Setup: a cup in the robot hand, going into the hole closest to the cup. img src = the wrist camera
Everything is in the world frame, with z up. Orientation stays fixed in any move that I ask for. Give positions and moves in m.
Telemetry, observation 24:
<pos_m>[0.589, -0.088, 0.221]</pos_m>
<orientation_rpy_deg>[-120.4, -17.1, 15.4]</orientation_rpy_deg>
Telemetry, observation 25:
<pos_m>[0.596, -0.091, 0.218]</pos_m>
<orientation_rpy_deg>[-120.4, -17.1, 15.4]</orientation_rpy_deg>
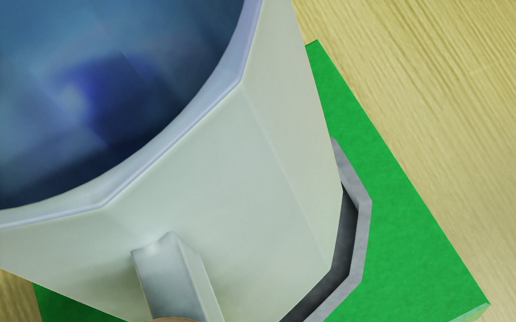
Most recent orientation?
[-120.4, -17.1, 15.4]
